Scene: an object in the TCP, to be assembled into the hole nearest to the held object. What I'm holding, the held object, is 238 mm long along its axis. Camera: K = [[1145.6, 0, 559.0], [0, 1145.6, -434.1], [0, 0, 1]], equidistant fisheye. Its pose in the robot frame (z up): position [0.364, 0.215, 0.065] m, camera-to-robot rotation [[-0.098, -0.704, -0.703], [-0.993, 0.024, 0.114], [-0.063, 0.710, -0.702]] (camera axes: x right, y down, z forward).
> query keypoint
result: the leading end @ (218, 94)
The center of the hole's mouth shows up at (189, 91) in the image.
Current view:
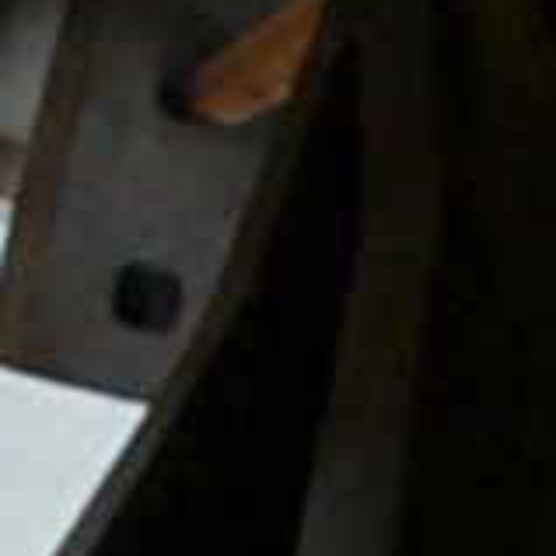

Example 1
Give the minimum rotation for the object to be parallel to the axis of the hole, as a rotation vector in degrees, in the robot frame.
[-1, -1, 0]

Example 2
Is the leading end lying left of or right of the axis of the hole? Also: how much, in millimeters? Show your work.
Leading end at (218, 94), hole at (189, 91)
Gap along the axis ≈ 0.7 mm
Pushed straight in, it lands at (216, 95)
Its miss has a component of 27.7 px right
Scale that way ≈ 8.16 px/mm
Offset = 27.7 / 8.16 = 3.4 mm
Answer: 3.4 mm right

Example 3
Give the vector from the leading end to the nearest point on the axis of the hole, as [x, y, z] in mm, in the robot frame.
[2.1, 2.6, 0.6]

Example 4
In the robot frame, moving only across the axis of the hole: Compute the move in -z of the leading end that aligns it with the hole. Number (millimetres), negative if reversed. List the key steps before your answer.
Move right ≈ -3.4 mm, along [-0.63, -0.77, -0.08]
Move down in the image ≈ 0.3 mm, along [-0.05, -0.06, 1.00]
z: -3.4 × -0.08 + 0.3 × 1.0 = 0.6 mm
Answer: -0.6

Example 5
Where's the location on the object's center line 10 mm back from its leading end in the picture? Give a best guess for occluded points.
(247, 77)

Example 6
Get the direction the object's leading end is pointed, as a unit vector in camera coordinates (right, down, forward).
[-0.56, 0.57, 0.60]

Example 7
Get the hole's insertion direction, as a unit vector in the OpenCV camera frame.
[-0.56, 0.56, 0.61]
